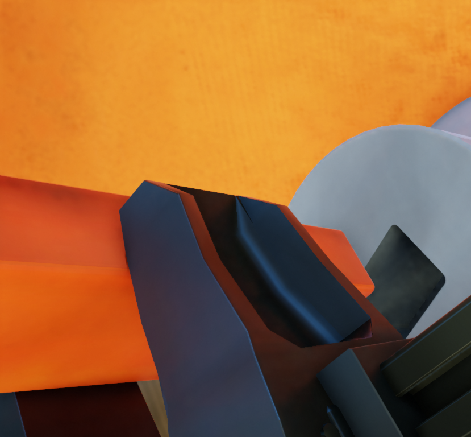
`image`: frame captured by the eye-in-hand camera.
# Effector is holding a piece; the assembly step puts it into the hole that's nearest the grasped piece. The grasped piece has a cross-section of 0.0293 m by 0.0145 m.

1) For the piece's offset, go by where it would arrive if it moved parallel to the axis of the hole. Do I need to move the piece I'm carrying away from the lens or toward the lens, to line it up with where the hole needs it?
I need to move it away from the lens.
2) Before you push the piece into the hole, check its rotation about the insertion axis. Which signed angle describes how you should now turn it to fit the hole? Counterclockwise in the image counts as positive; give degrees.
+12.6°
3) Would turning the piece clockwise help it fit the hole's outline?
No.
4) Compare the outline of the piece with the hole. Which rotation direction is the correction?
Counterclockwise
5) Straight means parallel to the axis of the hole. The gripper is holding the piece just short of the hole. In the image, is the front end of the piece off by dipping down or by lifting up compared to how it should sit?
down
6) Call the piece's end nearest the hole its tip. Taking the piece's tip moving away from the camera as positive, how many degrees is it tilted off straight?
9.1°
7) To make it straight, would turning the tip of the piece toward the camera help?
Yes
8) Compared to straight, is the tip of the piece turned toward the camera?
No
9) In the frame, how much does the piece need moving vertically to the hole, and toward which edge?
1.8 mm, toward the bottom edge
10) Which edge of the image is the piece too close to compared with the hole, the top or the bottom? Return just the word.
top
